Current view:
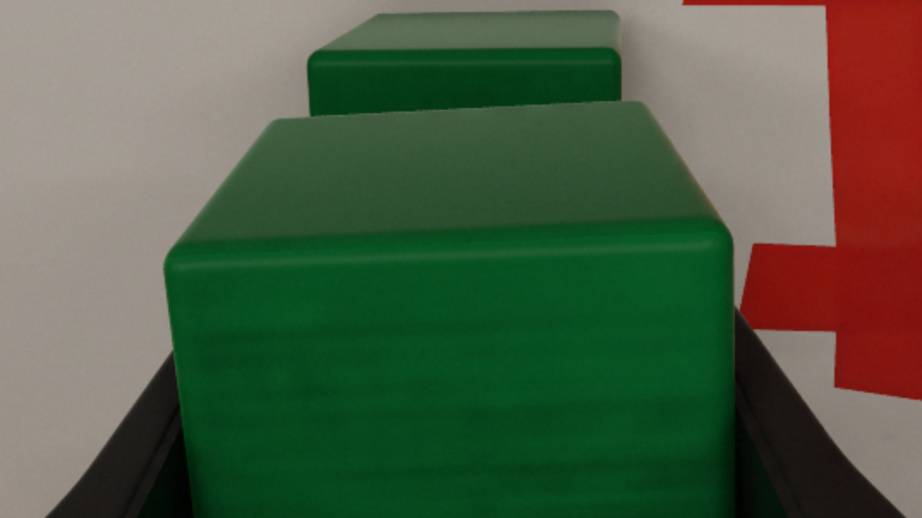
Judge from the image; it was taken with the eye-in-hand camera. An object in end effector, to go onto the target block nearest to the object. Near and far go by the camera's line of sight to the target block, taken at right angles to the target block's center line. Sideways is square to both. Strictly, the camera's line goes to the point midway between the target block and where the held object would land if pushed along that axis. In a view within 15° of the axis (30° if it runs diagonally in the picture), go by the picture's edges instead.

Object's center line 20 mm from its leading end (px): [464, 350]
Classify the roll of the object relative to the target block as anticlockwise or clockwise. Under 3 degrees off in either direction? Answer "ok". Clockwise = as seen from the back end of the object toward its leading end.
ok
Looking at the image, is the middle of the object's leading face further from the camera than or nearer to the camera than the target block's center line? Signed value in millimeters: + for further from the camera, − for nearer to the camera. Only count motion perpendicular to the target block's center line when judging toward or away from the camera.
+0.5
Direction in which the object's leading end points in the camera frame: [0.04, -0.21, 0.98]
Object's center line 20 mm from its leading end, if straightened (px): [441, 348]
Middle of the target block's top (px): [461, 206]
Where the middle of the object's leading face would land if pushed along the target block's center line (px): [490, 223]
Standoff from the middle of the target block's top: 26.0 mm
